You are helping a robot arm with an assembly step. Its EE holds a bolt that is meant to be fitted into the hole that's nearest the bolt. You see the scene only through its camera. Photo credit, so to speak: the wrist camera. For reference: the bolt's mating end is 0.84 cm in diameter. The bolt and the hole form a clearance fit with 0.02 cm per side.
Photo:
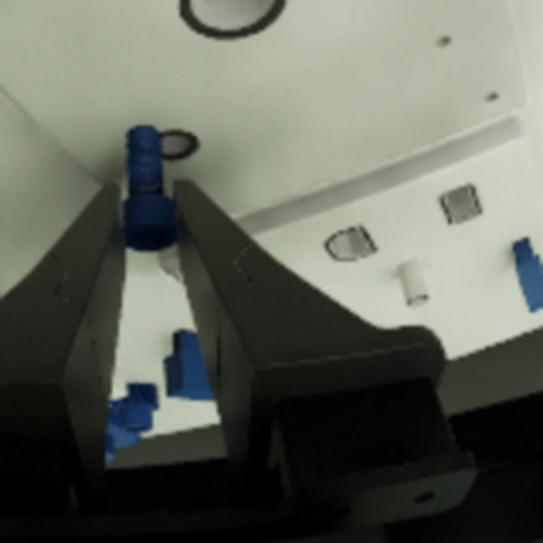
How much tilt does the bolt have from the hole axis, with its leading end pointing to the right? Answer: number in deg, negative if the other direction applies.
0
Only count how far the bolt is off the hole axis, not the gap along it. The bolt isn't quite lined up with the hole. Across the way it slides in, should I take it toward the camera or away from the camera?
away
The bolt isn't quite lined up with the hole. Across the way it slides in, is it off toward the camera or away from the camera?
toward
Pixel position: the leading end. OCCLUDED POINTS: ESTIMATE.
(143, 135)
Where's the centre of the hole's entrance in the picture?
(172, 146)
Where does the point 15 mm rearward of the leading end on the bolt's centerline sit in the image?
(147, 186)
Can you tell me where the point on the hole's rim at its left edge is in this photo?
(154, 147)
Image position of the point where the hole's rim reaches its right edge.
(191, 144)
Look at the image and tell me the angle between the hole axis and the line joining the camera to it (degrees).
54
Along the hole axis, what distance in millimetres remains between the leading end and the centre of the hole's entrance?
0.7 mm
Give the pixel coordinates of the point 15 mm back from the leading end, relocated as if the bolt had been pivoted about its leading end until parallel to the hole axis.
(147, 187)
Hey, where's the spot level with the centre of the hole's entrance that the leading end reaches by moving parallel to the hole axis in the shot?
(143, 132)
